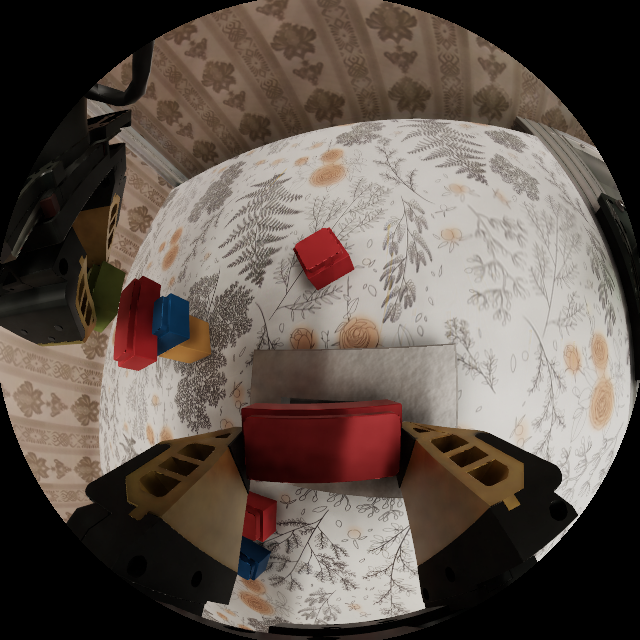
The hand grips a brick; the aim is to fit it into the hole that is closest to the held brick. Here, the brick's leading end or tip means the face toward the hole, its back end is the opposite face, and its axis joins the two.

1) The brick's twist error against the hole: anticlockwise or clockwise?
The twist error is anticlockwise.

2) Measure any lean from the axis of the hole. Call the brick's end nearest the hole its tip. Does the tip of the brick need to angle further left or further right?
Further right

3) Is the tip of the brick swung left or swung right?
It's swung left.

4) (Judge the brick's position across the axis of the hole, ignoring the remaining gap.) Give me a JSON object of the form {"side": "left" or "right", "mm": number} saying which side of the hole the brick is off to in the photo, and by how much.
{"side": "left", "mm": 1}

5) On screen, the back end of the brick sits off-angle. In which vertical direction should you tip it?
Up

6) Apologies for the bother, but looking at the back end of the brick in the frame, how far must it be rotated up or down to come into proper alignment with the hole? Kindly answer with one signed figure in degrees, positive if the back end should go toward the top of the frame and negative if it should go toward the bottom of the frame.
+4°

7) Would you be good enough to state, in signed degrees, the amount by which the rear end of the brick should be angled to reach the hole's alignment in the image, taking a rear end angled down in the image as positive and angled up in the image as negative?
-4°
